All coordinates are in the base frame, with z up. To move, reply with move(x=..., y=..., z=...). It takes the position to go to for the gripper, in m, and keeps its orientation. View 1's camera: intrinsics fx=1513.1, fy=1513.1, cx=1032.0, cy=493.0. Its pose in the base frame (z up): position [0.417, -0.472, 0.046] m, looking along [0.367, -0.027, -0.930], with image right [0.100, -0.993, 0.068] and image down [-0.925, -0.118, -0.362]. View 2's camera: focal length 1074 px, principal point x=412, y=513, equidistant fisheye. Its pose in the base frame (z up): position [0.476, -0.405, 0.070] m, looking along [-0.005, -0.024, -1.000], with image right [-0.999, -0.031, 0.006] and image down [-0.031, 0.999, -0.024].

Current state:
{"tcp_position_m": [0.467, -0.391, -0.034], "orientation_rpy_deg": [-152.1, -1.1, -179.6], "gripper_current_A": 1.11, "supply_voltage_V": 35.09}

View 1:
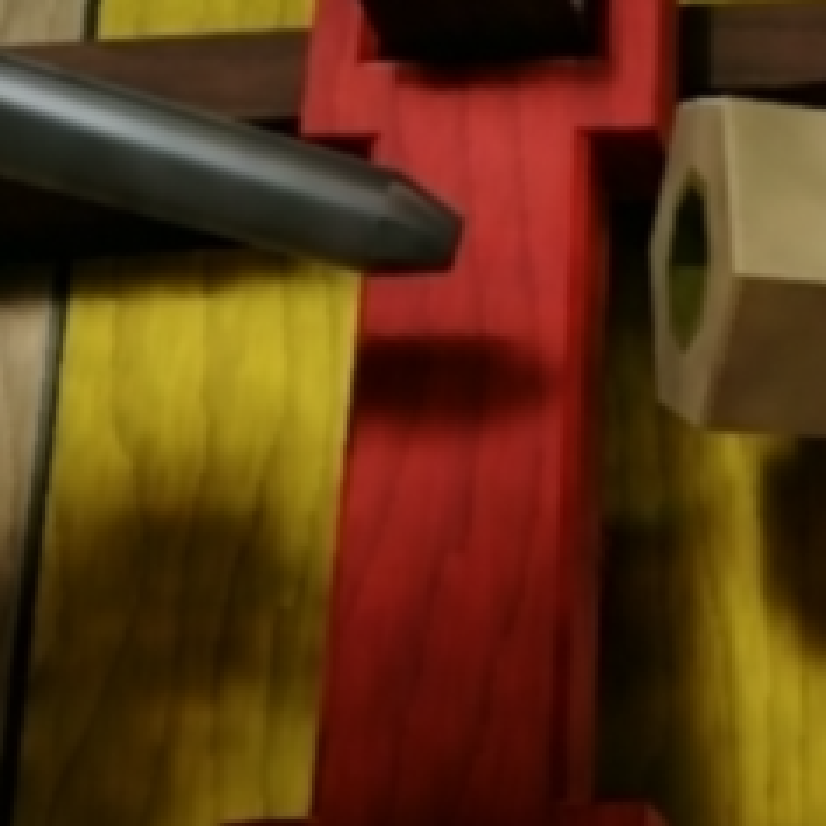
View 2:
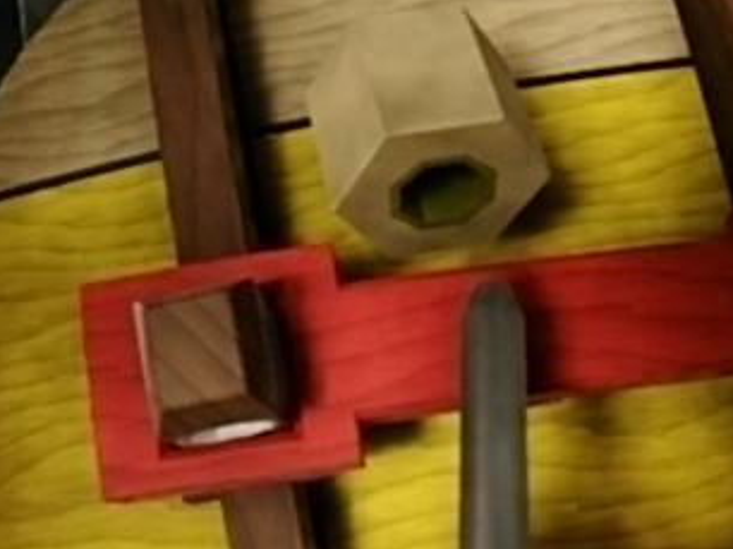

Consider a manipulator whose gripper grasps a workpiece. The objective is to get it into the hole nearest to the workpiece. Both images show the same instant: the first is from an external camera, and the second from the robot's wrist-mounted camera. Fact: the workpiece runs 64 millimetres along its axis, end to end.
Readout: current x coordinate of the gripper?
0.467
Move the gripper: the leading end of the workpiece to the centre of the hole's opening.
move(x=0.472, y=-0.405, z=-0.042)
